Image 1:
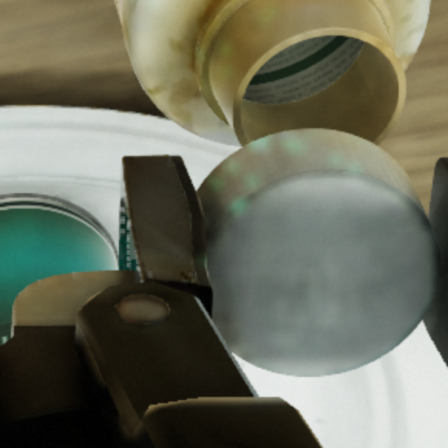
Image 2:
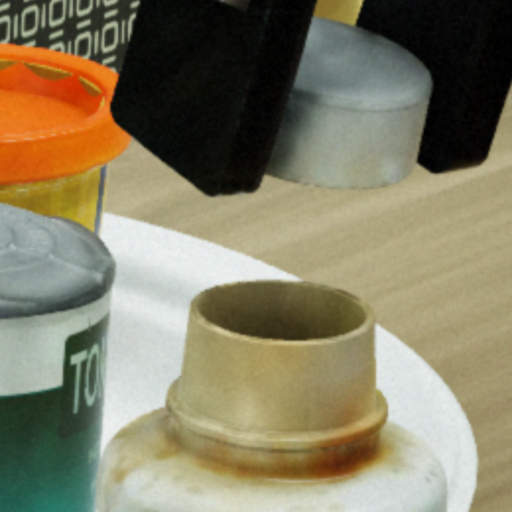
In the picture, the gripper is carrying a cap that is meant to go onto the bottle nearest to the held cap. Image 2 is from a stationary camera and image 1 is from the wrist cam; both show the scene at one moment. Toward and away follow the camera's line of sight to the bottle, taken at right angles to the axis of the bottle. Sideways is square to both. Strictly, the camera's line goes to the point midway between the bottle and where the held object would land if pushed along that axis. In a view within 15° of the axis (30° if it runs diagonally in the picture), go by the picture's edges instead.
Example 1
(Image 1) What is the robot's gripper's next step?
Tilt the cap's tail end 10 deg farther from the camera, pivoting on its leading end. Move the cap 8.4 mm right and 2.5 mm closer to the camera. Then guide it straight on.

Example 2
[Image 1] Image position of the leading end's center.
(300, 232)

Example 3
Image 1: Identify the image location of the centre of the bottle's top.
(319, 104)

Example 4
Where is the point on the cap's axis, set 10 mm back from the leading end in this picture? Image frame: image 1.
(317, 275)

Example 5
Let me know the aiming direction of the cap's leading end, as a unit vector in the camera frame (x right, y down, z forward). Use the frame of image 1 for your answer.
[0.02, -0.43, 0.90]

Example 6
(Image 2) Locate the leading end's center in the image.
(300, 142)

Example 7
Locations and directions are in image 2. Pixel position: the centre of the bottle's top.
(282, 309)

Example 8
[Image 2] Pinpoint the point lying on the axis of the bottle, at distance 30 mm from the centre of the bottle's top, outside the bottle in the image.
(298, 70)

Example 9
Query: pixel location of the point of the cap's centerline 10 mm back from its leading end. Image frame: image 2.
(319, 66)

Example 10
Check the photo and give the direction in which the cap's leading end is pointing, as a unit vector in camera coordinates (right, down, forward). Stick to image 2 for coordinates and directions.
[-0.20, 0.87, 0.44]

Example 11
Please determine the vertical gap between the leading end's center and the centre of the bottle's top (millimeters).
18.1

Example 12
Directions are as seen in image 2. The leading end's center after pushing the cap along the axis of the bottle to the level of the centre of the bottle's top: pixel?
(291, 285)

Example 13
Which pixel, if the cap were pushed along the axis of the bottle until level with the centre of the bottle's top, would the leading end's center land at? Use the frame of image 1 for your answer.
(264, 145)
